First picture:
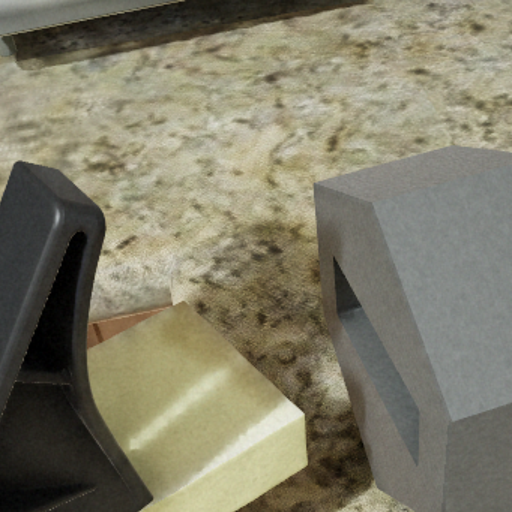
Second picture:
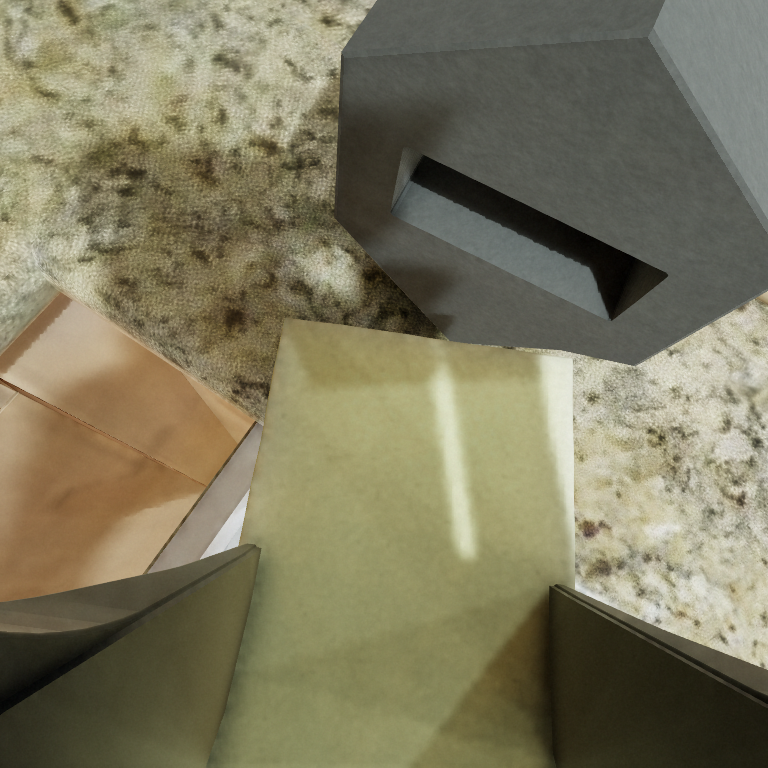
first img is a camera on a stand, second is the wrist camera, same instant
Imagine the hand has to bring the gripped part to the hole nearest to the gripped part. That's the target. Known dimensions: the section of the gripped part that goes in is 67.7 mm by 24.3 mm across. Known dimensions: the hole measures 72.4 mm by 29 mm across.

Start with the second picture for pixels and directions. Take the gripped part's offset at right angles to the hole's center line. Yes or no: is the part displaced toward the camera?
No
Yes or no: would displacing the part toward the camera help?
Yes
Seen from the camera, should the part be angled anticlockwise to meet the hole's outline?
No
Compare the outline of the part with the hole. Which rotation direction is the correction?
Clockwise
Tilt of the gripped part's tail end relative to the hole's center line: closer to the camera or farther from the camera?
closer
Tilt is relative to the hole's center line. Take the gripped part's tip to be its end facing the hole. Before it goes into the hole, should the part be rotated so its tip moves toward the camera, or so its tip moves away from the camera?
It should be rotated so its tip moves toward the camera.
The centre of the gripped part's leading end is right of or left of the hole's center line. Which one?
left
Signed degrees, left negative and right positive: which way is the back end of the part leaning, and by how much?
+19°
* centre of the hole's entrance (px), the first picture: (373, 357)
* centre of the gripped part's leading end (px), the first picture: (244, 378)
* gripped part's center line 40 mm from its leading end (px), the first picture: (136, 438)
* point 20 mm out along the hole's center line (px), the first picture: (315, 375)
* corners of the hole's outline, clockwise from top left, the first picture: (333, 254), (420, 411), (417, 469), (337, 314)
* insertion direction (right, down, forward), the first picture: [0.94, -0.29, 0.16]
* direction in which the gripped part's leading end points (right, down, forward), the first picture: [0.80, -0.45, 0.40]
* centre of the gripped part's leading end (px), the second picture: (423, 356)
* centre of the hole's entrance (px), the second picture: (516, 241)
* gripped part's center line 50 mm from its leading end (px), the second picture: (401, 566)
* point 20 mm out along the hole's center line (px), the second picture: (488, 300)
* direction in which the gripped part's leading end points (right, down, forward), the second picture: [0.12, -0.93, 0.36]
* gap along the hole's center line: 41.4 mm
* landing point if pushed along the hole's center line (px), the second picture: (485, 230)
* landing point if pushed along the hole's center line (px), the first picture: (364, 342)
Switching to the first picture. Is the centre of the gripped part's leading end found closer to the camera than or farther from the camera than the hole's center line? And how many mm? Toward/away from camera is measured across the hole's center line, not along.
farther, 6.8 mm
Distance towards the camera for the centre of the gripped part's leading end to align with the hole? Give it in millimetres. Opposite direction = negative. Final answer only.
6.8
